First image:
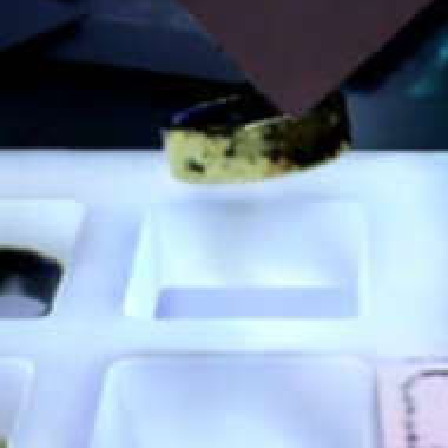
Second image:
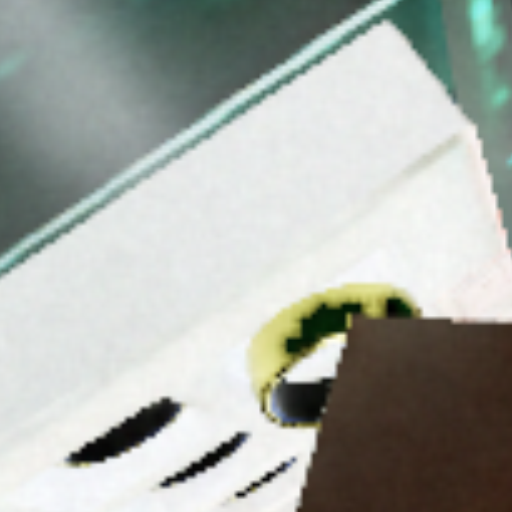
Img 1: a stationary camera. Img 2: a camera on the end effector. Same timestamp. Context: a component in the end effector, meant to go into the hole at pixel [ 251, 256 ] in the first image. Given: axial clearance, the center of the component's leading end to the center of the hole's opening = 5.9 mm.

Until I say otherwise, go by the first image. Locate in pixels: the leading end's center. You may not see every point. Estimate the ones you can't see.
[261, 162]
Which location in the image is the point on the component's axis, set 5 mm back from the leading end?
[255, 123]
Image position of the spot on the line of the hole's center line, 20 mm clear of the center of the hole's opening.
[247, 104]
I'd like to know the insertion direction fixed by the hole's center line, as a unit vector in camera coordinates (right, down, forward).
[-0.01, 0.89, 0.45]
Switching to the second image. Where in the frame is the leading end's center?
[331, 335]
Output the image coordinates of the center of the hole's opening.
[325, 324]
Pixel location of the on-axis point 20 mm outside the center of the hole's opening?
[406, 441]
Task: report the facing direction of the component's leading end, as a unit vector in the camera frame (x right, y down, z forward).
[-0.38, -0.65, 0.66]
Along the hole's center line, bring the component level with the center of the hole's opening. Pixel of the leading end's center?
[306, 299]
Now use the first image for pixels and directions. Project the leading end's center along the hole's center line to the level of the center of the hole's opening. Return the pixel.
[262, 202]
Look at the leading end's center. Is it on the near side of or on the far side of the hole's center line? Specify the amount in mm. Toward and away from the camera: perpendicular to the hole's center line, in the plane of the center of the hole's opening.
Far side, 13.5 mm
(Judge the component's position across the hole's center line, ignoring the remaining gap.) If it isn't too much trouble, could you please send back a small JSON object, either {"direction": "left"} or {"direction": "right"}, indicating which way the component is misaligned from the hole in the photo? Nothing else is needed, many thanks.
{"direction": "right"}
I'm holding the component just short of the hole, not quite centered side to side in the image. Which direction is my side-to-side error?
Rightward.
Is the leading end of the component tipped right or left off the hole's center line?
Right
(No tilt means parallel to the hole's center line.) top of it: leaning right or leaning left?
left
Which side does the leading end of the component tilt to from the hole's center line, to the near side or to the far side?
Near side
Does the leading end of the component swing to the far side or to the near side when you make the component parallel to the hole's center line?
Far side
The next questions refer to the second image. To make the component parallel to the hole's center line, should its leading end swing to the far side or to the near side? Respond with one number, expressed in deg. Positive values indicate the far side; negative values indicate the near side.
-14
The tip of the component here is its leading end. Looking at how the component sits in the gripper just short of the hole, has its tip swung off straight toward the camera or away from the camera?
Its tip has swung 14° away from the camera.
